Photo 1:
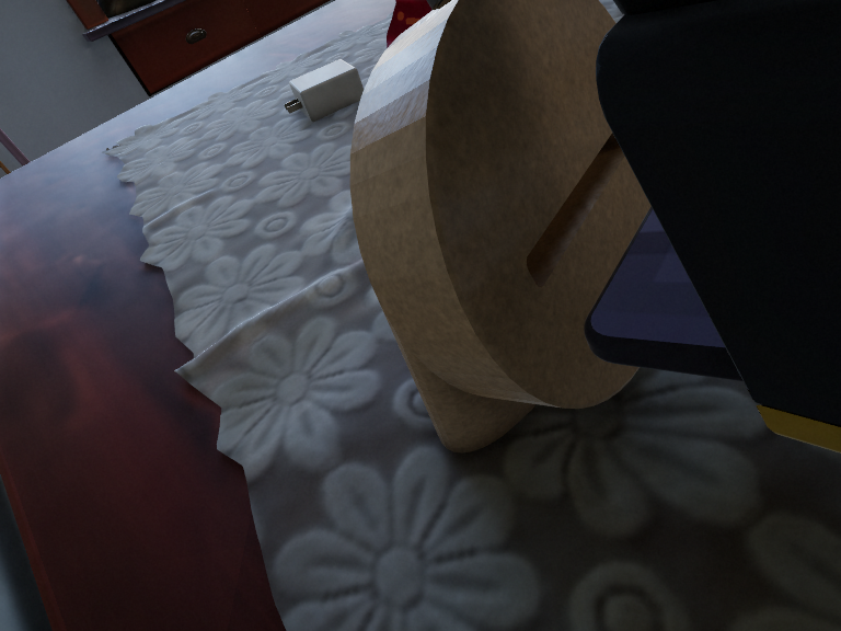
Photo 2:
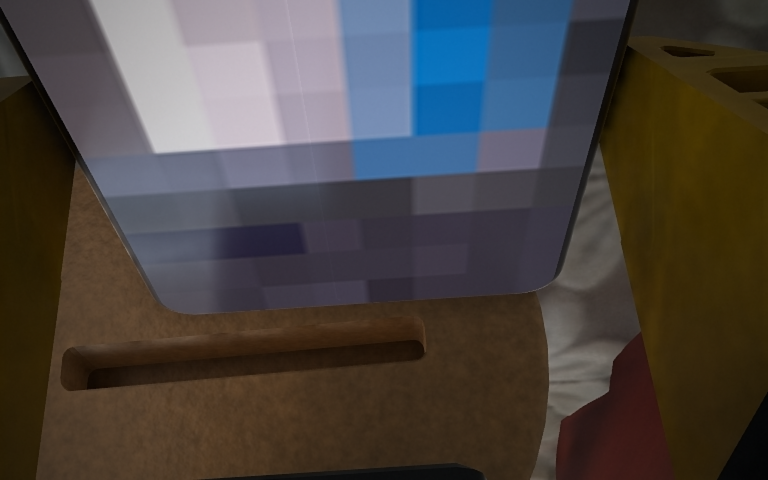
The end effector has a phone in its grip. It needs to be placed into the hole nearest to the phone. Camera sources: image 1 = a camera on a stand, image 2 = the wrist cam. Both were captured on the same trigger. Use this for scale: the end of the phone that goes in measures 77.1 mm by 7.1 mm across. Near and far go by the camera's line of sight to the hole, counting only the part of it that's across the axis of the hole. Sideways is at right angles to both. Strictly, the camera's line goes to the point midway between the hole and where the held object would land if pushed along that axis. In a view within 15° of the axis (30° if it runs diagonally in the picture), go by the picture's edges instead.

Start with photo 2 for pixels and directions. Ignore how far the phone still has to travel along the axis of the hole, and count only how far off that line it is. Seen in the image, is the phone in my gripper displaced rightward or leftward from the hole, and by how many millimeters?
Rightward, 26.5 mm

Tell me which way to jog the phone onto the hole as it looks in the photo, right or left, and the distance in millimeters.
Left, 26.5 millimeters

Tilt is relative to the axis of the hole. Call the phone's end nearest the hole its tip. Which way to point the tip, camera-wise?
Away from the camera.

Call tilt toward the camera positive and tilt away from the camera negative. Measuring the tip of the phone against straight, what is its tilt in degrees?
+5.2°

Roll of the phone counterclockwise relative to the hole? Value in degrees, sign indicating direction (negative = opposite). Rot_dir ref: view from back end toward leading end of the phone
-1.2

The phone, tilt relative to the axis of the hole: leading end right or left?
Left

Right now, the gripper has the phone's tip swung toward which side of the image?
Left
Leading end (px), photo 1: (636, 240)
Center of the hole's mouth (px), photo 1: (586, 192)
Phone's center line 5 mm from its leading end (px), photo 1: (657, 239)
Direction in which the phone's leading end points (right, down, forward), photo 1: [-0.69, -0.07, 0.72]
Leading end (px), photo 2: (358, 292)
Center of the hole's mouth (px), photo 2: (243, 353)
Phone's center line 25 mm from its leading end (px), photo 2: (349, 222)
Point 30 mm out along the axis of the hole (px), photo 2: (212, 301)
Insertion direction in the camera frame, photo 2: [0.04, 0.45, 0.89]
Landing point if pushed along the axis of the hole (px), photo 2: (365, 334)
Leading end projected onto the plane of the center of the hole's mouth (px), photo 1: (554, 251)

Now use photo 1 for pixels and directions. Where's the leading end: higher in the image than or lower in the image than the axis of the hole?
Lower

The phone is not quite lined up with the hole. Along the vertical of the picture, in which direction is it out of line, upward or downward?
Downward

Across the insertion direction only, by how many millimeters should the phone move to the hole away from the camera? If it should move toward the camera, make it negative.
+22.5 mm

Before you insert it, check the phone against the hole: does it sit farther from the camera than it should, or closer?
Closer
